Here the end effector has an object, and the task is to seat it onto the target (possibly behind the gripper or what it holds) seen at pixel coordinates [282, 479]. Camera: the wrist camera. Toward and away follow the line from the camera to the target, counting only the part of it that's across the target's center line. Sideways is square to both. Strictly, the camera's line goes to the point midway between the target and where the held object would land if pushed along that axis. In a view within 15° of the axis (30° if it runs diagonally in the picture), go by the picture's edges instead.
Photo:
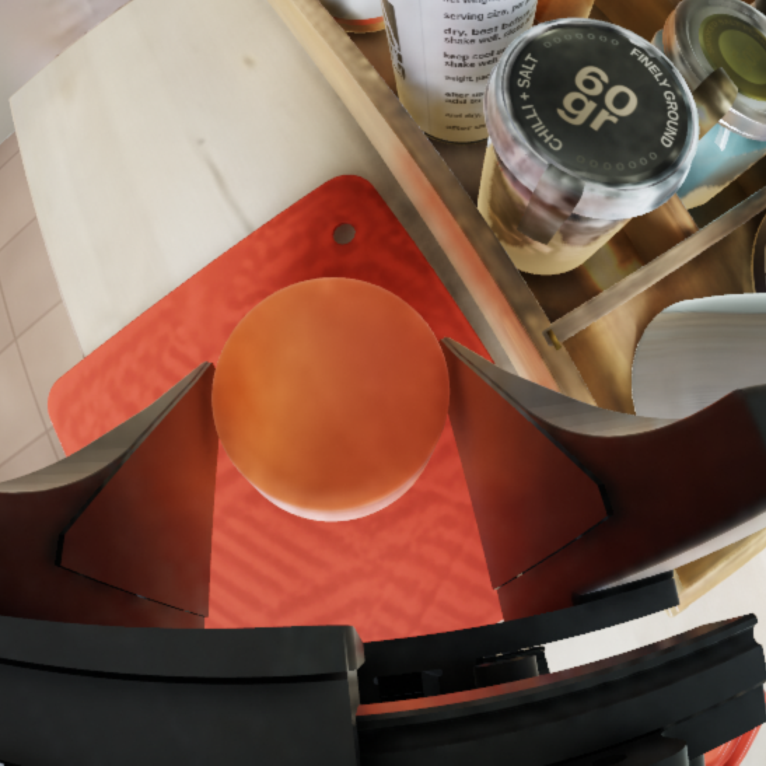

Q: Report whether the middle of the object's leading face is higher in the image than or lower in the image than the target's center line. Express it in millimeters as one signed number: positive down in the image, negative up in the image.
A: -16.0
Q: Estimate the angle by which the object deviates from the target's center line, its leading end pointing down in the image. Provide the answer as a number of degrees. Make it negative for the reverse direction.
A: +9
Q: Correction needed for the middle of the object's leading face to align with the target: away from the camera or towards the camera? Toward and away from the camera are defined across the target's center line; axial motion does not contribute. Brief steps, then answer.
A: Leading end at (332, 414), target at (282, 479)
Gap along the axis ≈ 18.6 mm
Pushed straight on, it lands at (342, 412)
Its miss has a component of 79.8 px towards the camera
Scale that way ≈ 2.5 px/mm
Offset = 79.8 / 2.5 = 31.9 mm
Answer: Away
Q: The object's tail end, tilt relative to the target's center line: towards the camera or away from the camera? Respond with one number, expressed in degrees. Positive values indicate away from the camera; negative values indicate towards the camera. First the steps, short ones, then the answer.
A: Leading end at (332, 414)
30 mm back along its center line: (323, 395)
If it were straight, that would be at (311, 417)
The difference has a component of 18.7 px towards the camera
At about 3.37 px/mm, that's 18.7 / 3.37 = 5.5 mm
Its tail end leans asin(5.5 / 30) = 11° that way, so its leading end points away from the camera
Answer: -11
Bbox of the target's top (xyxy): [38, 160, 608, 735]
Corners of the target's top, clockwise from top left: (38, 394), (358, 160), (608, 559), (229, 735)
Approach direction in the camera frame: [0.18, 0.07, 0.98]
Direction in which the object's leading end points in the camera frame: [0.06, 0.28, 0.96]
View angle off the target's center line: 19 degrees
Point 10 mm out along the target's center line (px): (274, 483)
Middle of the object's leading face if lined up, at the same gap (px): (267, 487)
